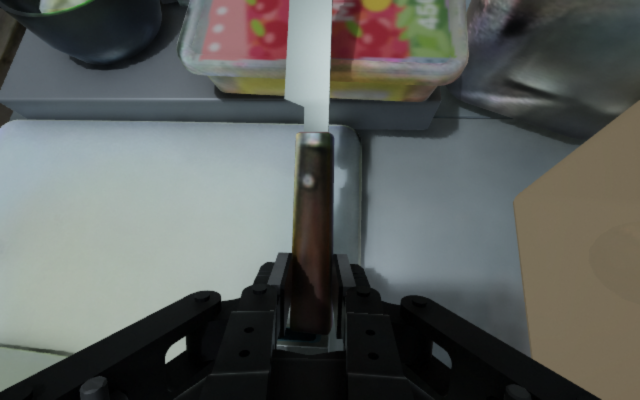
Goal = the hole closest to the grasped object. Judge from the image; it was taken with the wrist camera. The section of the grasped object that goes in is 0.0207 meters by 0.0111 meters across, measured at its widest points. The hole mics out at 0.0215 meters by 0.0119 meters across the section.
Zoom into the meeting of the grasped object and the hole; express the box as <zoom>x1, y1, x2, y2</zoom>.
<zoom>210, 200, 390, 380</zoom>
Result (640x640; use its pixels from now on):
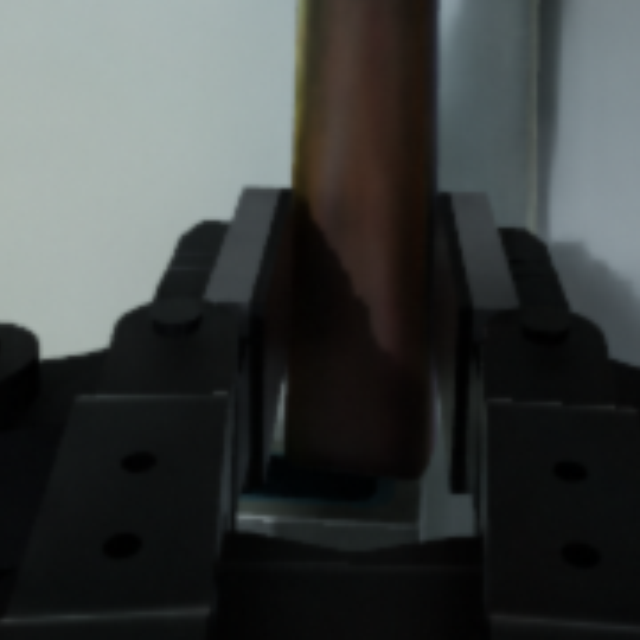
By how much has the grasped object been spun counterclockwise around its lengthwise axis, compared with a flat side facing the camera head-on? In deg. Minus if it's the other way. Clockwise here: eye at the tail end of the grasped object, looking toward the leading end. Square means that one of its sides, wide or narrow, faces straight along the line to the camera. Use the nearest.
-13
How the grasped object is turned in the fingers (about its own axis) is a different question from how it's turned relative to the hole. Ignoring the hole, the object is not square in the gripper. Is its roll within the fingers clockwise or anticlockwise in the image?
Clockwise
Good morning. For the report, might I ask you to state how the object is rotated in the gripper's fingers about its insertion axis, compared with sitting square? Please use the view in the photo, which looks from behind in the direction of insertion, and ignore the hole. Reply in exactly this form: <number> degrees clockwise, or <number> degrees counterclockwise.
13 degrees clockwise
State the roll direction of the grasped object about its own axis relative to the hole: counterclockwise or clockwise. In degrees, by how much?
8° clockwise
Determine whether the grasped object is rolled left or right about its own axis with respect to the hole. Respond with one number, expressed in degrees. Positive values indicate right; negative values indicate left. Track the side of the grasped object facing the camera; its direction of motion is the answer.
-8
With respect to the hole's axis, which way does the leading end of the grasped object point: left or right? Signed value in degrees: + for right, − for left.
0
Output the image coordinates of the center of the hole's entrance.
[302, 476]
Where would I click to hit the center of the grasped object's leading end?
[359, 462]
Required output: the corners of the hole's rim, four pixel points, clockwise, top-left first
[235, 453], [381, 461], [374, 502], [217, 493]
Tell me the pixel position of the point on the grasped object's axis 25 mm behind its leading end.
[363, 289]
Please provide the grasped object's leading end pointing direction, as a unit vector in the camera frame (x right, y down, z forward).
[-0.02, 1.00, 0.09]
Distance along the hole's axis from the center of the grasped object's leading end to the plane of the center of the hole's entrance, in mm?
2 mm
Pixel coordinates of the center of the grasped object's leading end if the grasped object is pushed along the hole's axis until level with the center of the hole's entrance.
[359, 476]
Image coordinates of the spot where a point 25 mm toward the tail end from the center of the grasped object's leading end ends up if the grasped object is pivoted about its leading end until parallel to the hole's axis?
[363, 288]
